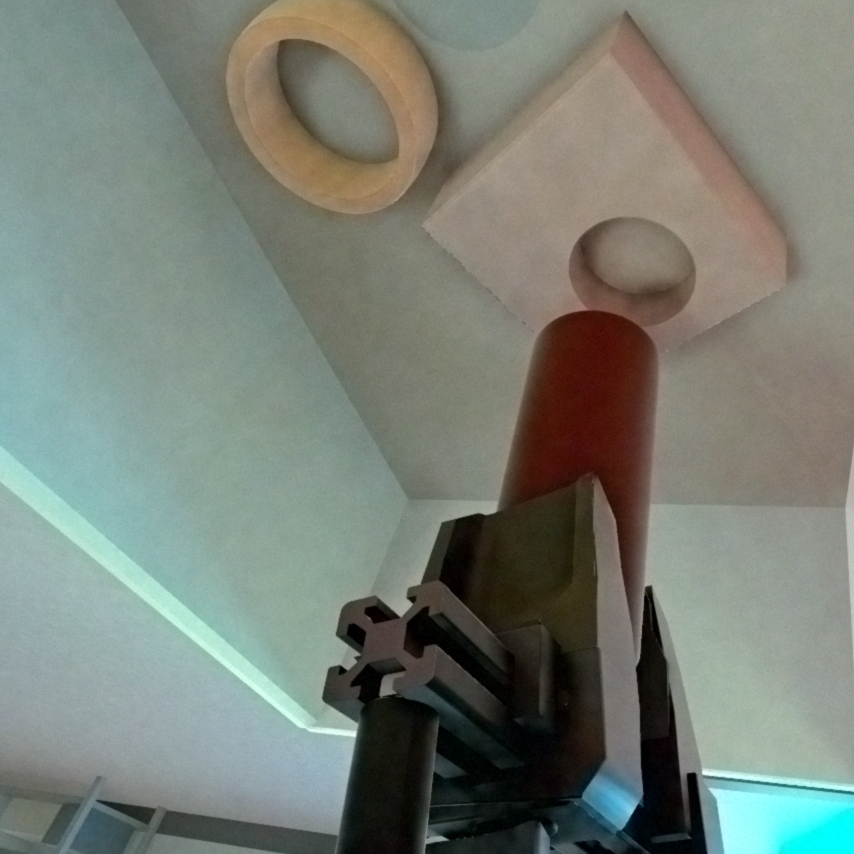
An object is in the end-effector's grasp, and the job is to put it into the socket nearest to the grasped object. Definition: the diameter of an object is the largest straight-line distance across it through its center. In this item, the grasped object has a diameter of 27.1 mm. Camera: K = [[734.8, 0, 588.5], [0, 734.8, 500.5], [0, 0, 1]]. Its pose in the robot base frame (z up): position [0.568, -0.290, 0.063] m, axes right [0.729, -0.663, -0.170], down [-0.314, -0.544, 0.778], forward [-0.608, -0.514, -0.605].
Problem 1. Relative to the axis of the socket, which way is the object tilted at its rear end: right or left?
Right

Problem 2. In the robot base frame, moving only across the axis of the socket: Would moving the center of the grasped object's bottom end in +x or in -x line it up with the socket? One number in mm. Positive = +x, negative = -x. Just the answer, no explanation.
7.3

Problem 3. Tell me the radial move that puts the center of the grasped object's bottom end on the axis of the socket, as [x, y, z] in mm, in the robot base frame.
[7.3, 1.6, 0.0]

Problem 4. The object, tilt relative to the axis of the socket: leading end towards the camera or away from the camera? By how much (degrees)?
Towards, 1 degree

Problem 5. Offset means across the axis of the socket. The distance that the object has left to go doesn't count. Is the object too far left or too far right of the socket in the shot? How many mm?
Left, 3.3 mm

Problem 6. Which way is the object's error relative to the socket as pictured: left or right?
Left

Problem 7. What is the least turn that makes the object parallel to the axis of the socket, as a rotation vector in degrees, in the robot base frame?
[-3, -2, 0]

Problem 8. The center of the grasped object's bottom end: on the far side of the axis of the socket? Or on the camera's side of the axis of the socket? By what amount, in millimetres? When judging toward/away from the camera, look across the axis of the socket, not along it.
Far side, 6.7 mm

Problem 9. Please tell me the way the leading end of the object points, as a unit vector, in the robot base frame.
[-0.03, 0.06, -1.00]
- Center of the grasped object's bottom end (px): (596, 360)
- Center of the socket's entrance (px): (631, 275)
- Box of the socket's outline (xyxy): [568, 217, 695, 327]
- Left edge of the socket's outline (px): (569, 260)
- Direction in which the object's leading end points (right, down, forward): [0.11, -0.80, 0.59]
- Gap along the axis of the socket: 22.1 mm
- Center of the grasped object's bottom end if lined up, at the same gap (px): (617, 339)
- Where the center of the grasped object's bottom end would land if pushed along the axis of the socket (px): (611, 296)
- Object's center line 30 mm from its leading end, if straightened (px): (569, 466)
